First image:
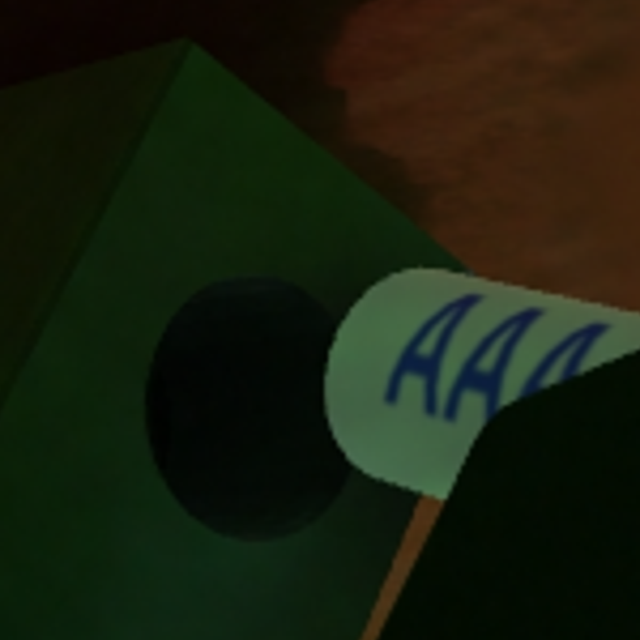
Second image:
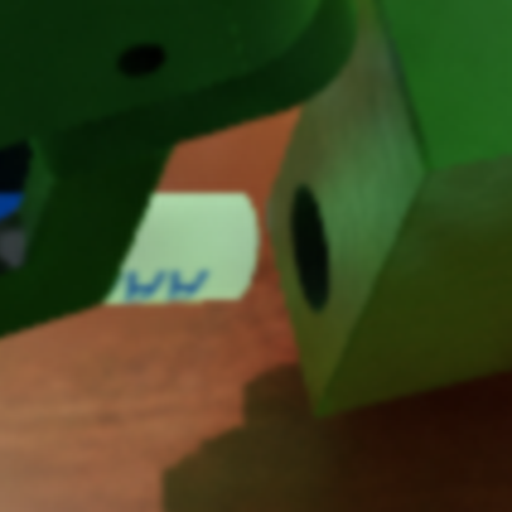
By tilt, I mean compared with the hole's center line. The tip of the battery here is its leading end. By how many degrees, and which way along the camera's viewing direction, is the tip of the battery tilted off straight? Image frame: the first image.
3° away from the camera
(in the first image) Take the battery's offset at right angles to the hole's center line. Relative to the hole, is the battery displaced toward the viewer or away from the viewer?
Away from the viewer
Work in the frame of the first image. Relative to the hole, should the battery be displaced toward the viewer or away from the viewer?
Toward the viewer
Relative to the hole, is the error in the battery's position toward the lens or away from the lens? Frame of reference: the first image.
Away from the lens
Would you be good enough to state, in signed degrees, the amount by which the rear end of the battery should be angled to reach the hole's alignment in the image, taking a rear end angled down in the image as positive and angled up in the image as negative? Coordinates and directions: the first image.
-13°
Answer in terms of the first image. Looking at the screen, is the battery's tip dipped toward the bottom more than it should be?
No
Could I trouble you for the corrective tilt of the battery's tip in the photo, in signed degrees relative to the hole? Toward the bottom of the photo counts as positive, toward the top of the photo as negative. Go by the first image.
+13°
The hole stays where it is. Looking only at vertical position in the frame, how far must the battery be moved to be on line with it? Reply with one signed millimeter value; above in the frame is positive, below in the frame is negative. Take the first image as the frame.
-0.9 mm
